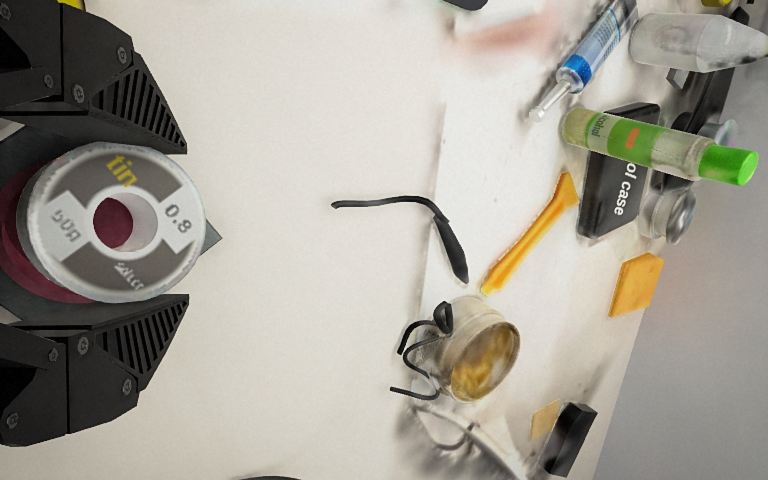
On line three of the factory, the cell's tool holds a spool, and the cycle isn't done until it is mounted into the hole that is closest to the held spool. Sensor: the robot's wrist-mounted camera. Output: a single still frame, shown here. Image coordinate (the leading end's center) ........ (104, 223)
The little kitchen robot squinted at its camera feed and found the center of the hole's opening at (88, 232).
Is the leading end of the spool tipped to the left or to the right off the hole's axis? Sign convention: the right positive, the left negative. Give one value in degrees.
-12
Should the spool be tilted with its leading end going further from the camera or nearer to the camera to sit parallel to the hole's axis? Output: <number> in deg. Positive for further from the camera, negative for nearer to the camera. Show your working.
Leading end at (104, 223)
30 mm back along its center line: (126, 224)
If it were straight, that would be at (114, 251)
The difference has a component of 22.2 px nearer to the camera
At about 2.67 px/mm, that's 22.2 / 2.67 = 8.3 mm
Its rear end leans asin(8.3 / 30) = 16° that way, so its leading end points further from the camera
=> -16
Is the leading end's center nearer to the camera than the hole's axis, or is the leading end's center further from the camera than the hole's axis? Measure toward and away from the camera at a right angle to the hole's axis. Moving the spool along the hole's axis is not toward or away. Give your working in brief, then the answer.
Leading end at (104, 223), hole at (88, 232)
Gap along the axis ≈ 16.4 mm
Pushed straight in, it lands at (99, 210)
Its miss has a component of 19.7 px nearer to the camera
Scale that way ≈ 2.27 px/mm
Offset = 19.7 / 2.27 = 8.7 mm
=> Nearer
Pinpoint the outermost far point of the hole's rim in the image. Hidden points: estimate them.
(107, 291)
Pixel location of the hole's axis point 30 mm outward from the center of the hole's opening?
(95, 260)
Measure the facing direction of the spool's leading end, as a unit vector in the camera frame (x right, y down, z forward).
[-0.67, -0.04, 0.74]
